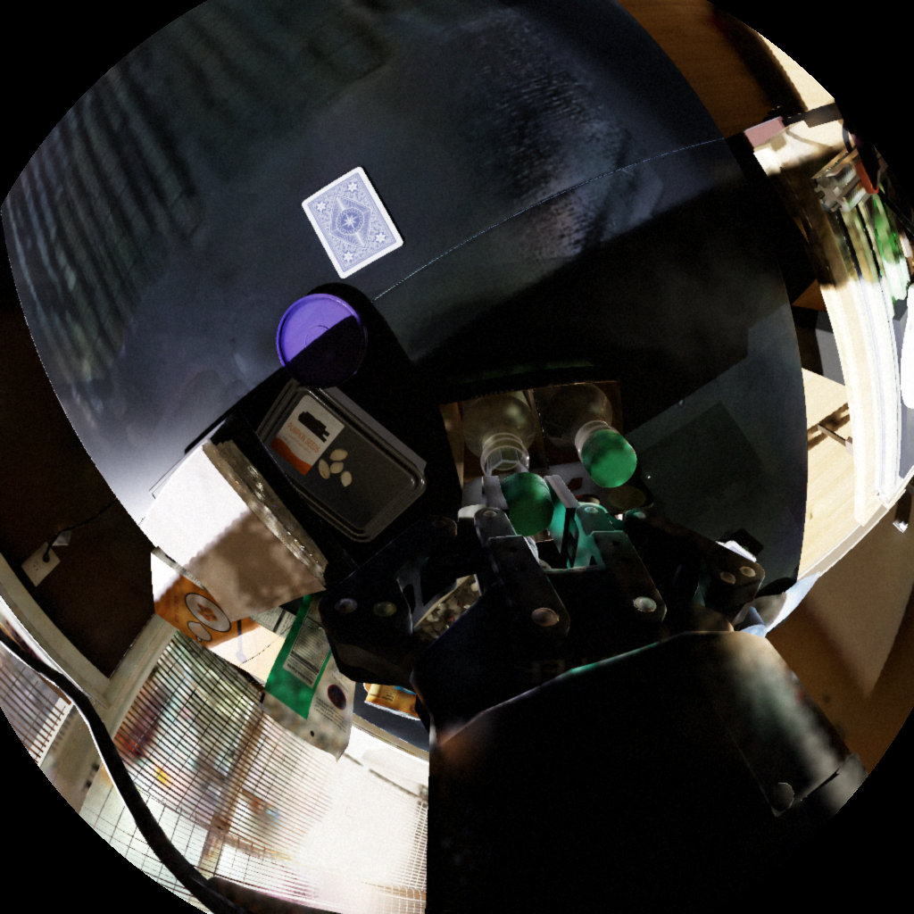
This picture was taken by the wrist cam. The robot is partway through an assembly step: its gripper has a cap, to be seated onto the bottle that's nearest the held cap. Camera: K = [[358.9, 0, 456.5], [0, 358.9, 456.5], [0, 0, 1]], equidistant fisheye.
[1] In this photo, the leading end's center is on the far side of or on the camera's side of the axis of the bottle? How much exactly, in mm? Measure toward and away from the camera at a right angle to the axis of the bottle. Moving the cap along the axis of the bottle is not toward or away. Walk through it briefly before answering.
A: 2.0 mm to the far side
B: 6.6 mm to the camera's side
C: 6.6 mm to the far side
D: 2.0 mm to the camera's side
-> Leading end at [521, 492], bottle at [508, 478]
Gap along the axis ≈ 4.7 mm
Pushed straight on, it lands at [520, 487]
Its miss has a component of 11.7 px away from the camera
Scale that way ≈ 1.78 px/mm
Offset = 11.7 / 1.78 = 6.6 mm
=> C

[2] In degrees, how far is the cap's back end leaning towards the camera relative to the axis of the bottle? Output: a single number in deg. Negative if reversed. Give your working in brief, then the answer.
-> If it were straight, the cap would be seen about 32° from end-on
It's seen about 41° from end-on
Its back end leans 41 - 32 = 9° away from the camera, so its leading end points towards the camera
=> -9

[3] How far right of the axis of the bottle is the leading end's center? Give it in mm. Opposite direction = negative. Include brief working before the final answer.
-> Leading end at [521, 492], bottle at [508, 478]
Gap along the axis ≈ 4.7 mm
Pushed straight on, it lands at [520, 487]
Its miss has a component of 10.3 px right
Scale that way ≈ 2.07 px/mm
Offset = 10.3 / 2.07 = 5.0 mm
=> 5.0

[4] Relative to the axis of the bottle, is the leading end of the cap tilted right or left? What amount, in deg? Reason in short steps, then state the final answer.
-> Leading end at [521, 492]
10 mm back along its center line: [524, 507]
If it were straight, that would be at [524, 504]
The difference has a component of 0.4 px right
At about 2.2 px/mm, that's 0.4 / 2.2 = 0.2 mm
Its back end leans asin(0.2 / 10) = 1° that way, so its leading end points left
=> Left, 1°

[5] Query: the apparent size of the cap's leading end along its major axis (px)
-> 52 px

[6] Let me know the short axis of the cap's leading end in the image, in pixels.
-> 39 px

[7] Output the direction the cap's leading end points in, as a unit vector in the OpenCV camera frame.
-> [-0.01, -0.56, 0.83]

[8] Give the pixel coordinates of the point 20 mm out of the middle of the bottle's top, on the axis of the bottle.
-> [511, 501]

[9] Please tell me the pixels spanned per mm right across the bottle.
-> 2.1

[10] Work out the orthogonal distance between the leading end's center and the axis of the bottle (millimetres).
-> 8.2 mm

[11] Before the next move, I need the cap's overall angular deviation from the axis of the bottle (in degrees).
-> 9°
